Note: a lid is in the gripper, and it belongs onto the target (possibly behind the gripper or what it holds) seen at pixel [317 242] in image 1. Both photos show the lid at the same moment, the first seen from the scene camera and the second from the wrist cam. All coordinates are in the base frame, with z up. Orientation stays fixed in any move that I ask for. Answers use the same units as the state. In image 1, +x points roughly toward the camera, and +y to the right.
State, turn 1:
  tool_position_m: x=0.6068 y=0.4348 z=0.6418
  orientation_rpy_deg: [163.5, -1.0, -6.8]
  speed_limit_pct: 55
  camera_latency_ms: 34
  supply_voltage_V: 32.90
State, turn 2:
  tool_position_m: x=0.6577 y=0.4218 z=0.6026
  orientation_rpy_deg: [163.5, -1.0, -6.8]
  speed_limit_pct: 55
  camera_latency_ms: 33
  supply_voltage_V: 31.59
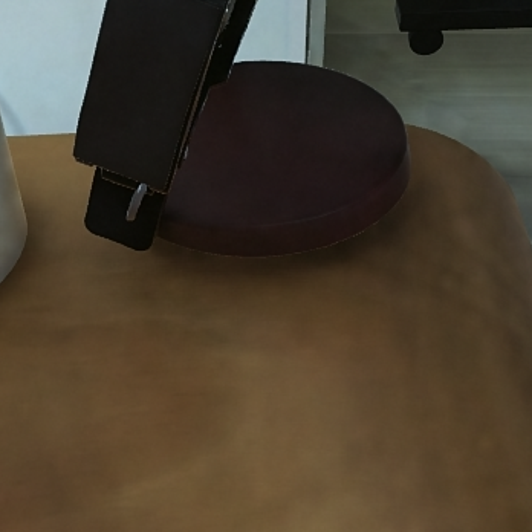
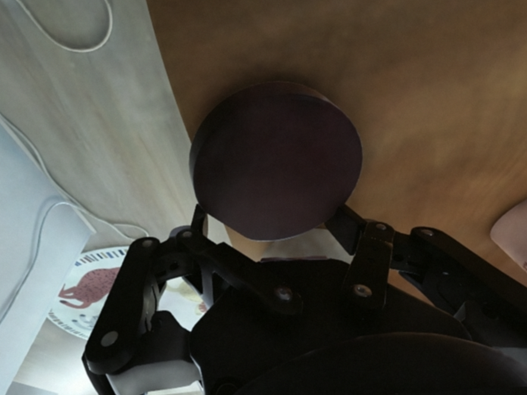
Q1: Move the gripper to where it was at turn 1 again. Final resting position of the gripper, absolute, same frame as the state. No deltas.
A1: x=0.6068 y=0.4348 z=0.6418
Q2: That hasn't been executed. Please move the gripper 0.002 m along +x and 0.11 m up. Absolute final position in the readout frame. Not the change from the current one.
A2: x=0.6597 y=0.4218 z=0.7126
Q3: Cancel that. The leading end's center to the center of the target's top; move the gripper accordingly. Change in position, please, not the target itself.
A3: x=0.0281 y=0.0214 z=-0.0080
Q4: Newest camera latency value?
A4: 33 ms
